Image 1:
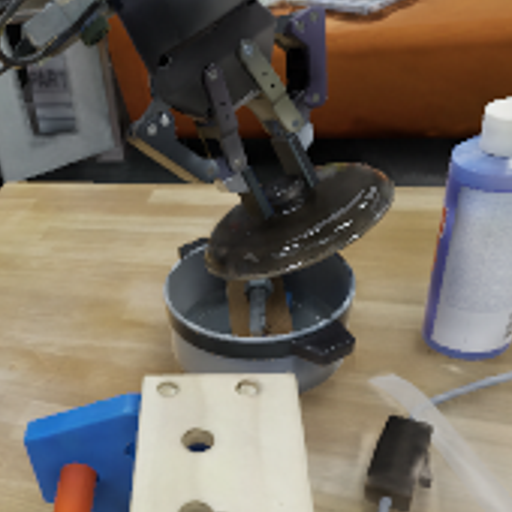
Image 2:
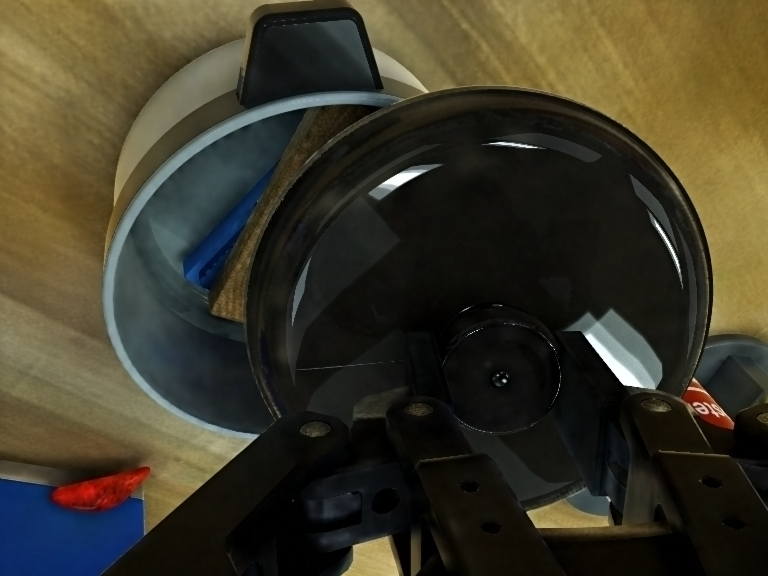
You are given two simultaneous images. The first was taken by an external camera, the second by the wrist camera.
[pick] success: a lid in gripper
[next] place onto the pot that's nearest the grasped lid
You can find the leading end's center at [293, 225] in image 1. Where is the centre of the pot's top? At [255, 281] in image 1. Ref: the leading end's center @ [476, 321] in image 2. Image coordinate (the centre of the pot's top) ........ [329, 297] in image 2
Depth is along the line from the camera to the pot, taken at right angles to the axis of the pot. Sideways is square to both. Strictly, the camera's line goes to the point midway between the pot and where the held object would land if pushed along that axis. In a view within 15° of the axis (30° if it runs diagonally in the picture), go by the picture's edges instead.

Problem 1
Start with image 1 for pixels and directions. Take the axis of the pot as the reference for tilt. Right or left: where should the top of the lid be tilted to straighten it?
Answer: right
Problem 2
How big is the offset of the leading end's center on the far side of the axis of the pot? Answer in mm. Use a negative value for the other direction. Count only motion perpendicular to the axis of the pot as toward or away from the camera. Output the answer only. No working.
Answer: 25.7
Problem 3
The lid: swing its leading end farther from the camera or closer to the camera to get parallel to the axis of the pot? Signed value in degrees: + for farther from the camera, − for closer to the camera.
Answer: 5
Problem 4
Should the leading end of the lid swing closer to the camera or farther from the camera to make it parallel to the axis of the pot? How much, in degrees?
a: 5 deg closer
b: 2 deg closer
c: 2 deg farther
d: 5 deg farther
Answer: d
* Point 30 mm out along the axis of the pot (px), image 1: [254, 245]
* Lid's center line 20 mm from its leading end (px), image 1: [281, 201]
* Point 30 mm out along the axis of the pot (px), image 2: [354, 366]
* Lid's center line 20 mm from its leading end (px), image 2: [489, 355]
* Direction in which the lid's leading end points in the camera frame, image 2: [-0.03, -0.37, 0.93]
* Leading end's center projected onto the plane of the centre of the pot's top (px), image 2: [441, 263]
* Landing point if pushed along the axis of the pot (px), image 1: [292, 259]
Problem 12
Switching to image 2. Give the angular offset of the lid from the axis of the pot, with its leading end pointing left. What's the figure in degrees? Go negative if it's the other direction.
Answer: -7
